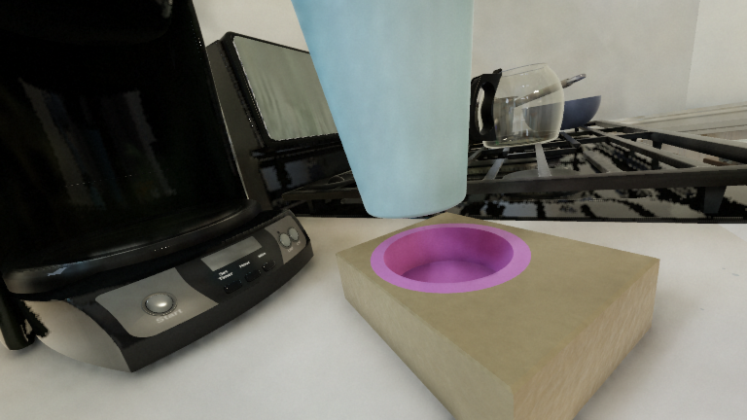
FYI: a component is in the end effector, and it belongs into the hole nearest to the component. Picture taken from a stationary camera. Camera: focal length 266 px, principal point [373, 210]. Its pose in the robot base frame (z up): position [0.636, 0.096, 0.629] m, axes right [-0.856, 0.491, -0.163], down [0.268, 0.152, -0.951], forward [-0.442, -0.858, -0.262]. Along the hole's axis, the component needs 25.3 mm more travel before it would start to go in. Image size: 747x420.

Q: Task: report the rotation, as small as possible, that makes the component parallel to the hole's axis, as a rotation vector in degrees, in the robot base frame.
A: [-1, -1, 0]
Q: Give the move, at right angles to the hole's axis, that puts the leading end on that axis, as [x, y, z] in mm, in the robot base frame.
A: [-4.1, 15.7, 0.0]
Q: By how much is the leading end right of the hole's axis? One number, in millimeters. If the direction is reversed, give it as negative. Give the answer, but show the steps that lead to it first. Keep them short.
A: Leading end at [414, 203], hole at [444, 249]
Gap along the axis ≈ 25.3 mm
Pushed straight in, it lands at [419, 244]
Its miss has a component of 23.5 px left
Scale that way ≈ 1.8 px/mm
Offset = 23.5 / 1.8 = 13.1 mm
Answer: -13.1
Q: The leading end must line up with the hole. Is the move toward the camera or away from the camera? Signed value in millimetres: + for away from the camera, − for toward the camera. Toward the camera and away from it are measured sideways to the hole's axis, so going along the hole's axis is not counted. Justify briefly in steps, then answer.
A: Leading end at [414, 203], hole at [444, 249]
Gap along the axis ≈ 25.3 mm
Pushed straight in, it lands at [419, 244]
Its miss has a component of 7.1 px away from the camera
Scale that way ≈ 0.74 px/mm
Offset = 7.1 / 0.74 = 9.6 mm
Answer: -9.6
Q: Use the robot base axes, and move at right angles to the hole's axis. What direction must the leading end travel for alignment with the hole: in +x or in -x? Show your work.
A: Move right ≈ 13.1 mm, along [-0.78, 0.63, 0.00]
Move away from the camera ≈ -9.6 mm, along [-0.63, -0.78, 0.00]
x: 13.1 × -0.78 + -9.6 × -0.63 = -4.2 mm
Answer: -x
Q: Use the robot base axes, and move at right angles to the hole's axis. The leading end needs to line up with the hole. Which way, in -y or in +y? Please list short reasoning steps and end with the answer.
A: Move right ≈ 13.1 mm, along [-0.78, 0.63, 0.00]
Move away from the camera ≈ -9.6 mm, along [-0.63, -0.78, 0.00]
y: 13.1 × 0.63 + -9.6 × -0.78 = 15.7 mm
Answer: +y
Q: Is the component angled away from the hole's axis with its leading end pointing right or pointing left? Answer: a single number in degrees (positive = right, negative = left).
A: 2
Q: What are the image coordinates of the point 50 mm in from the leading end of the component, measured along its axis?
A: [400, 110]
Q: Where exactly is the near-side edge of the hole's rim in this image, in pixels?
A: [451, 282]
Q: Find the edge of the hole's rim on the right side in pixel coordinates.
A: [510, 244]
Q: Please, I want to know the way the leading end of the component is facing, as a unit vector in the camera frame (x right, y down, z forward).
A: [0.19, 0.95, 0.26]
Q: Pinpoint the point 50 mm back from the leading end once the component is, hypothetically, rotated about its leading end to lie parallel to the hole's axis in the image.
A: [402, 110]
